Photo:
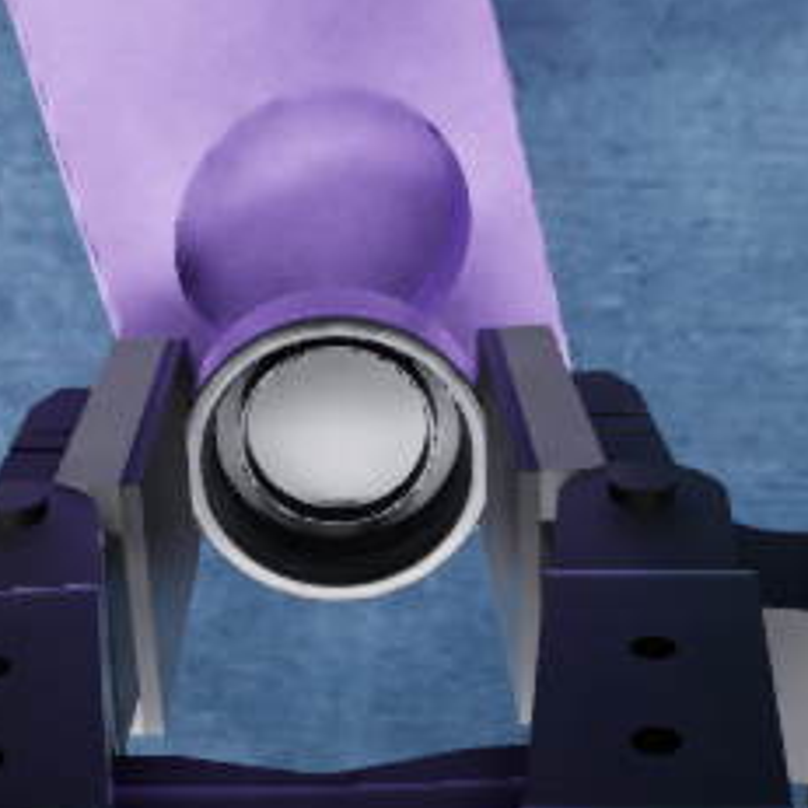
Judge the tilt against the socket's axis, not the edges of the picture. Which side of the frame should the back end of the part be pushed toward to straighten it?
Right
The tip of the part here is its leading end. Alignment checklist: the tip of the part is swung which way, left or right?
right
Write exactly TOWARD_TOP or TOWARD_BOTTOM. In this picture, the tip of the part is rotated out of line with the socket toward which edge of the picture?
TOWARD_BOTTOM
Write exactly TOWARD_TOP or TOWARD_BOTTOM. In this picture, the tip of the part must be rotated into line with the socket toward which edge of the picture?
TOWARD_TOP
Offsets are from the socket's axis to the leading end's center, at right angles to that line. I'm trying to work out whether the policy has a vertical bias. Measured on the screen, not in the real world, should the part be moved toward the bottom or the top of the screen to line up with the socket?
Top
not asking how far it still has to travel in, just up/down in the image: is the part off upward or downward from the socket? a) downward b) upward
a
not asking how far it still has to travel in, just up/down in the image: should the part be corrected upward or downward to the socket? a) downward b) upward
b
